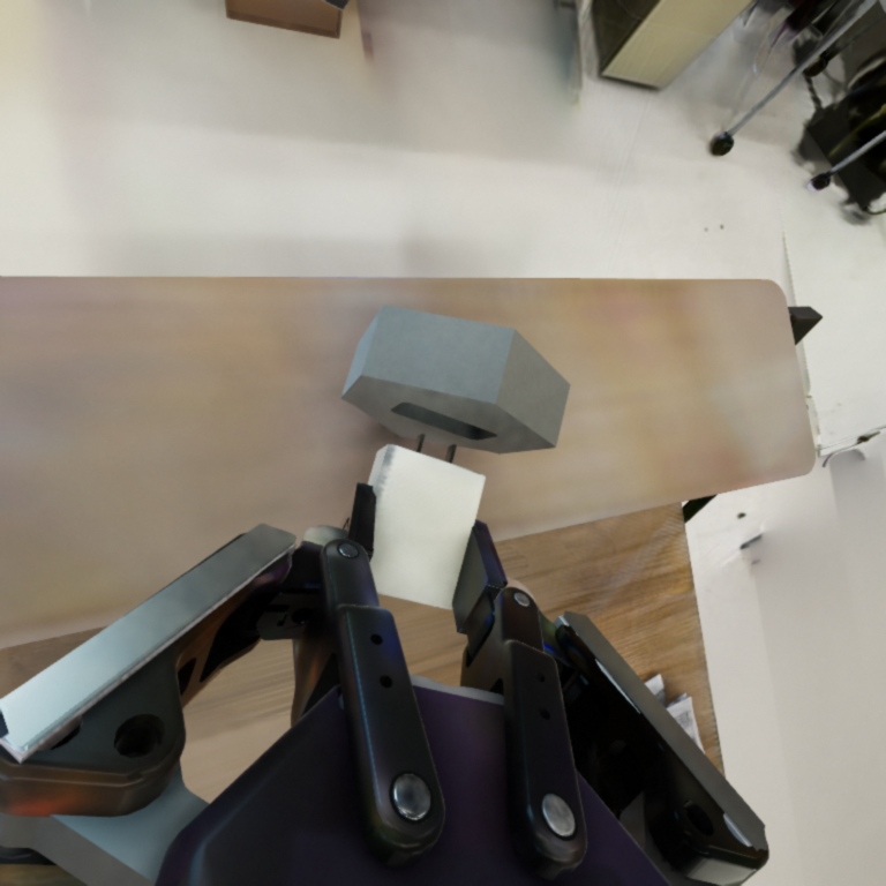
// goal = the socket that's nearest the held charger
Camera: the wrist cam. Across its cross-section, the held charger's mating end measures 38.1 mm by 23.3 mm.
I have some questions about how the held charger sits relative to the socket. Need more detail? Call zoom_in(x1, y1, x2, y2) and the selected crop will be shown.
zoom_in(270, 320, 580, 630)
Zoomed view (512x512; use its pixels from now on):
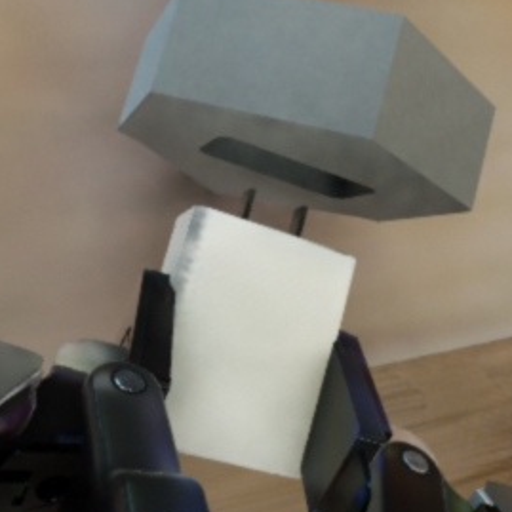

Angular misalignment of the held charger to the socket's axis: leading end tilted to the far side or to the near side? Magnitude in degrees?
3 degrees to the far side

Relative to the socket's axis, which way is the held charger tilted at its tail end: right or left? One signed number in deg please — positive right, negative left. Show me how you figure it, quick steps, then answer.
Leading end at (276, 199)
50 mm back along its center line: (215, 421)
If it were straight, that would be at (214, 420)
The difference has a component of 1.5 px right
At about 4.7 px/mm, that's 1.5 / 4.7 = 0.3 mm
Its tail end leans asin(0.3 / 50) = 0° that way
Answer: 0

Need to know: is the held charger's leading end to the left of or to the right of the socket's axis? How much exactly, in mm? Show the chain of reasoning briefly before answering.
Leading end at (276, 199), socket at (285, 170)
Gap along the axis ≈ 7.8 mm
Pushed straight in, it lands at (285, 166)
Its miss has a component of 1.5 px left
Scale that way ≈ 4.34 px/mm
Offset = 1.5 / 4.34 = 0.3 mm
Answer: 0.3 mm left

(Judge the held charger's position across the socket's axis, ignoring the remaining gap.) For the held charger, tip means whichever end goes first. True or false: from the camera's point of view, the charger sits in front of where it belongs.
True

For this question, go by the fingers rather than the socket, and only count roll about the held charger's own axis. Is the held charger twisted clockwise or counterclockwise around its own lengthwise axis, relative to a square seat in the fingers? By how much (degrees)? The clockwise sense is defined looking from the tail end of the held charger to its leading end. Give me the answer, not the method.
1 degree clockwise

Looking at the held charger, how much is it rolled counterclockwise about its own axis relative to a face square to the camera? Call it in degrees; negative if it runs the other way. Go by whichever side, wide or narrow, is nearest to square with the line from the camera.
-16

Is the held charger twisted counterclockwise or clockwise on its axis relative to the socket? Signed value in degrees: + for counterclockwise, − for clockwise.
2

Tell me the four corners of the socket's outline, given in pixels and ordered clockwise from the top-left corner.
(194, 150), (222, 134), (381, 191), (336, 200)

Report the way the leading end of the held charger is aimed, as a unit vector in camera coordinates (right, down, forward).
[0.25, -0.94, 0.23]

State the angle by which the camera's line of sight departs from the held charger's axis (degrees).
77

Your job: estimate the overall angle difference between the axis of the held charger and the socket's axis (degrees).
3
